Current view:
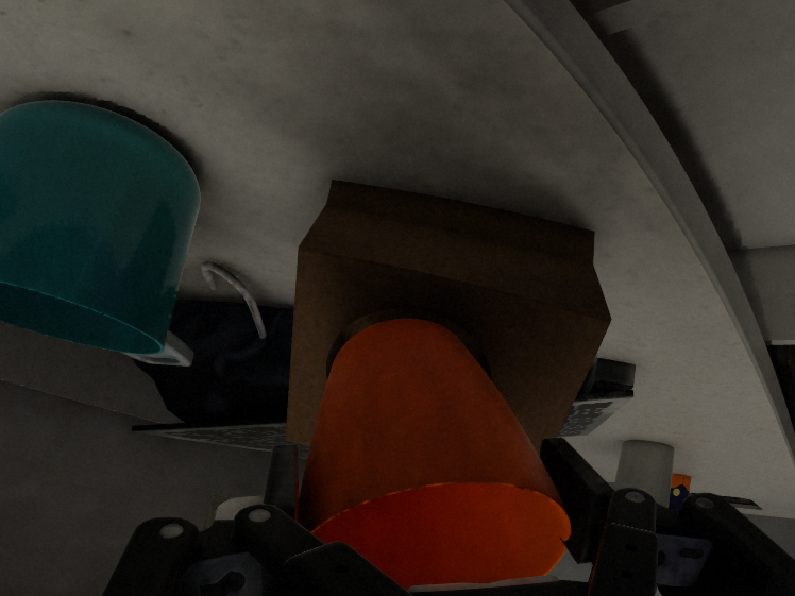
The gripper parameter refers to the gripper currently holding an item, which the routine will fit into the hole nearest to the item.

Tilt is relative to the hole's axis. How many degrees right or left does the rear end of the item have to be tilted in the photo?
16° left.

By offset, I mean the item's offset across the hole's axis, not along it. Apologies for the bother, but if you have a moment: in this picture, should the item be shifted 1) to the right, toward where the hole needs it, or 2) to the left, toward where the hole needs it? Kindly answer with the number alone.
1

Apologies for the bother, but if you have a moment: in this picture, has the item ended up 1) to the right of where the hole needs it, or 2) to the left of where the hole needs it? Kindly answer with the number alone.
2

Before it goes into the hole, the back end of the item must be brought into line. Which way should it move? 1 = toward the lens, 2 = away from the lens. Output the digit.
1

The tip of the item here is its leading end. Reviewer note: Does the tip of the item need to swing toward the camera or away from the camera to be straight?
The tip needs to swing 2° away from the camera.

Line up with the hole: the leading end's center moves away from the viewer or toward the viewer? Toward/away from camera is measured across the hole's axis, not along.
away

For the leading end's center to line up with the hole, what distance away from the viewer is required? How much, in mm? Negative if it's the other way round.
8.6
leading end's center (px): (400, 373)
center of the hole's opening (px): (407, 381)
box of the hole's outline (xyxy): [326, 308, 491, 441]
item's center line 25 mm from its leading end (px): (409, 423)
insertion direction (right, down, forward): [0.26, -0.63, 0.73]
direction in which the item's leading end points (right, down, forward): [0.00, -0.68, 0.73]
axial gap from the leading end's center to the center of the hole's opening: 7.0 mm
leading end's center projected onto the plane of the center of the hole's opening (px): (402, 361)
